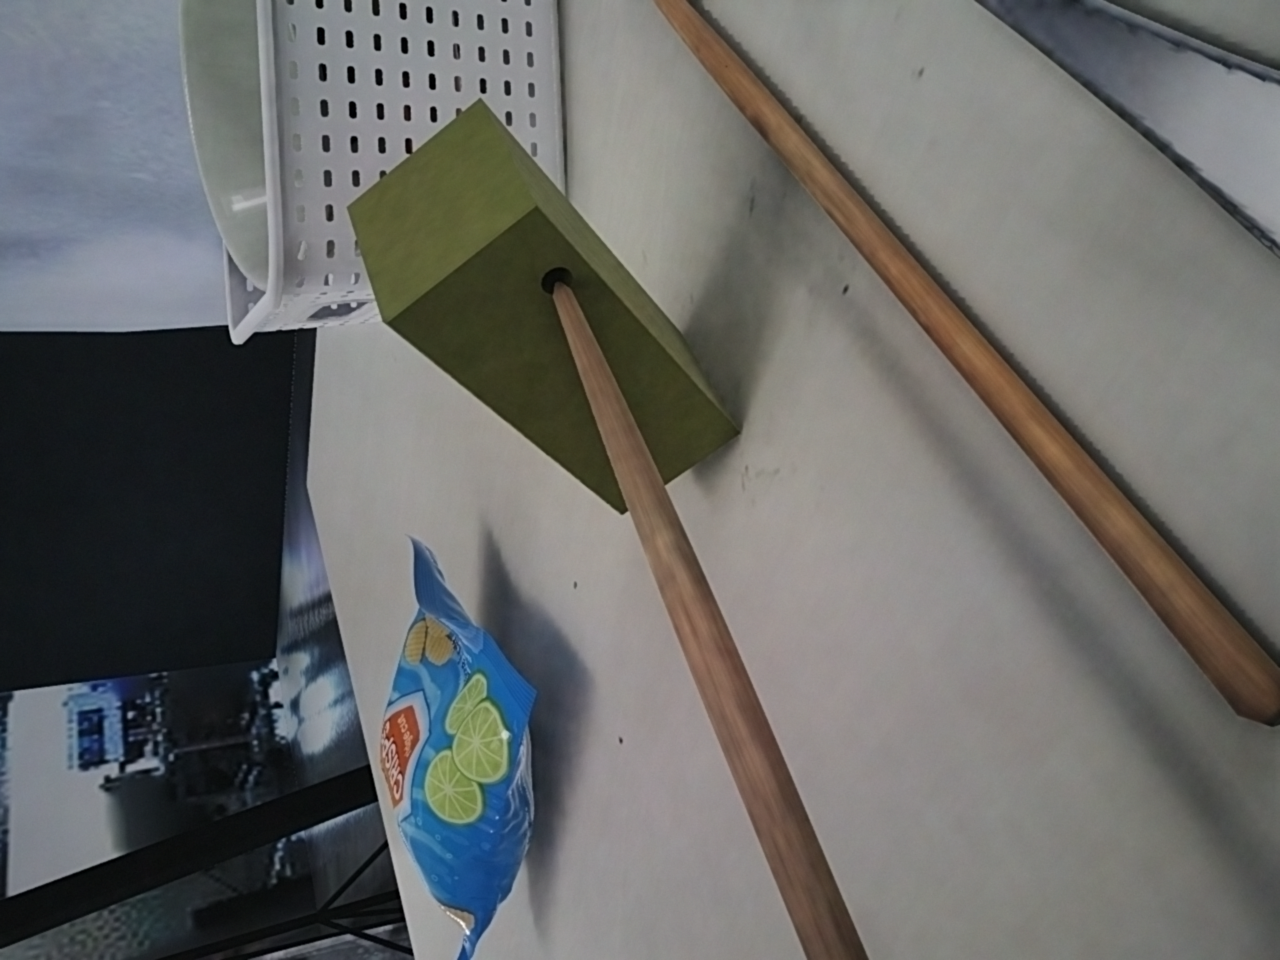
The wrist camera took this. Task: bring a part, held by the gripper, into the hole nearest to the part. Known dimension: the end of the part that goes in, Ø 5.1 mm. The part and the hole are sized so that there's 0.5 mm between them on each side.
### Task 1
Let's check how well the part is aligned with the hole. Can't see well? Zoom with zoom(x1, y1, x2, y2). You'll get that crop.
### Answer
zoom(470, 250, 640, 420)
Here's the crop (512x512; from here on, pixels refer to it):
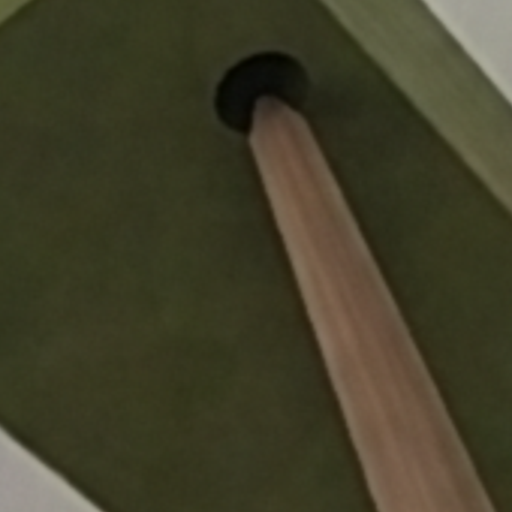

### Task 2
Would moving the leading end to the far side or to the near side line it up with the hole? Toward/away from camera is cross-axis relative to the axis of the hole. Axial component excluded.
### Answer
Near side

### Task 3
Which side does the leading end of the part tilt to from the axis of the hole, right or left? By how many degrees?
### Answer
3° right

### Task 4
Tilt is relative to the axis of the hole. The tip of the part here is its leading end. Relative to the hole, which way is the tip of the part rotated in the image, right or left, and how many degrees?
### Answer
Right, 3 degrees

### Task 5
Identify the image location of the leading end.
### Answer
(265, 103)

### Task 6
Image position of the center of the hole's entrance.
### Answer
(262, 93)

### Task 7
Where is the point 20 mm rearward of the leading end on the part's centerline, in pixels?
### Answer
(354, 317)

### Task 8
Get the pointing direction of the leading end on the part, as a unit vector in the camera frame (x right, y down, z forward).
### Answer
[-0.30, -0.73, 0.61]

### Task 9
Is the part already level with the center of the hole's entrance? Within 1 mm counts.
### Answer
Yes

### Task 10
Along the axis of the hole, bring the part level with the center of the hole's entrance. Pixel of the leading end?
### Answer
(265, 101)

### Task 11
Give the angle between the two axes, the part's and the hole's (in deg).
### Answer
3
